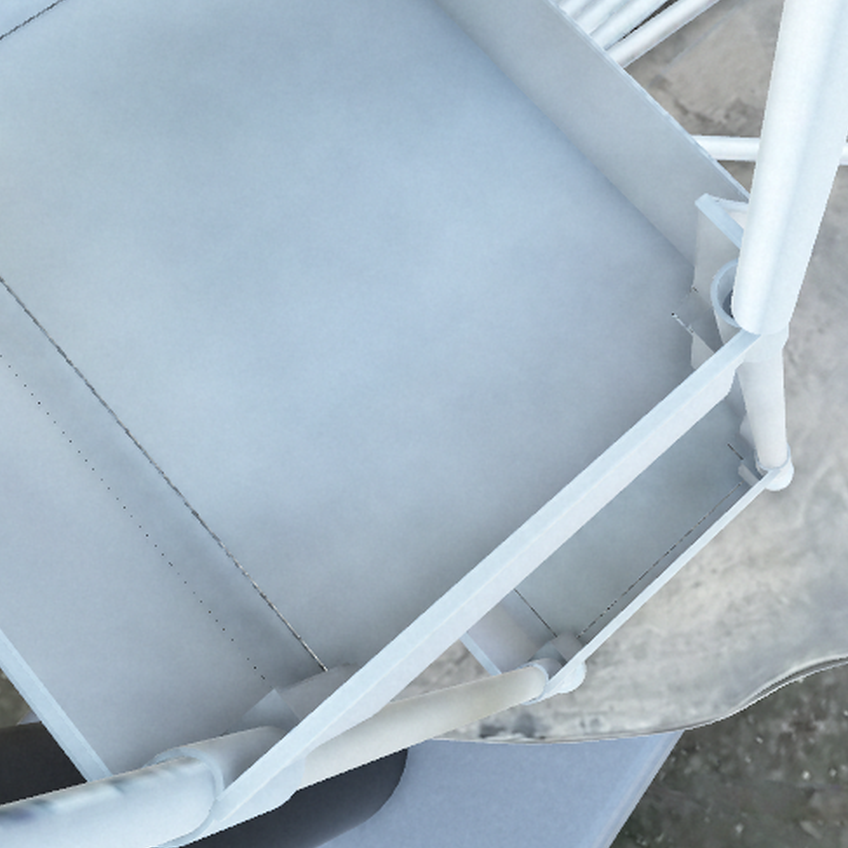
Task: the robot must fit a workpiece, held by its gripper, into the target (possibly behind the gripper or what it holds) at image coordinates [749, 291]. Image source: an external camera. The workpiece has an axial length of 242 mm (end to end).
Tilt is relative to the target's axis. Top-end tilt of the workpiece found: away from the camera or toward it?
The top end is tilted 10° away from the camera.

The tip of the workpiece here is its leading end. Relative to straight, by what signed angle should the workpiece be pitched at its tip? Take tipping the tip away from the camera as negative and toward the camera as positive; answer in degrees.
-10°

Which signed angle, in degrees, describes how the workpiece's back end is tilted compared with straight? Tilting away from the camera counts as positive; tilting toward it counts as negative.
+10°

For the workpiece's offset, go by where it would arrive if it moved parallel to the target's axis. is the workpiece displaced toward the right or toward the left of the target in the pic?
toward the right

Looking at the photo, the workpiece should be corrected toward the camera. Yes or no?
No

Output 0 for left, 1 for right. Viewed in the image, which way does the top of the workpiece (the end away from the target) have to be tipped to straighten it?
0

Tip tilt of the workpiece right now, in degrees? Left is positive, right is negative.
+10°

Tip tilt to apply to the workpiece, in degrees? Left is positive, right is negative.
-10°
